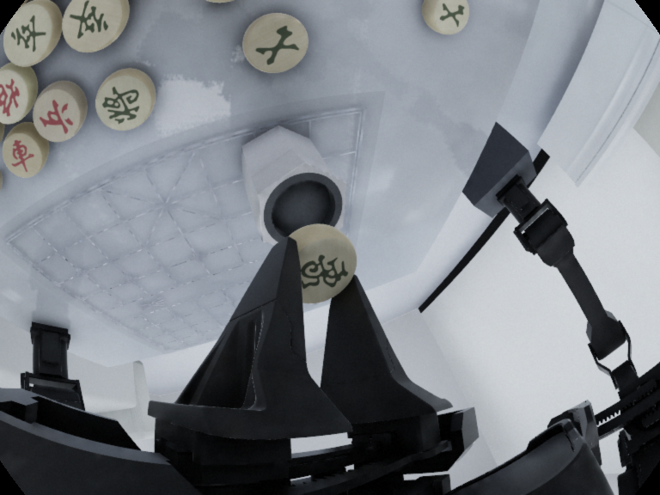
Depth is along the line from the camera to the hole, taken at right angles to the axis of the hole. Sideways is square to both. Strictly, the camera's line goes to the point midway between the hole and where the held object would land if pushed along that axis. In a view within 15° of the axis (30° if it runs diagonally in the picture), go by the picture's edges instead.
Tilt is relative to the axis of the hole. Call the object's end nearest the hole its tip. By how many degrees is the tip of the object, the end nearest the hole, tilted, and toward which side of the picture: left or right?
4° to the left
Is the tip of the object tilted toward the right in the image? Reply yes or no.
no
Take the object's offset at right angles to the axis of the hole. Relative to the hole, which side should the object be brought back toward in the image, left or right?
Right
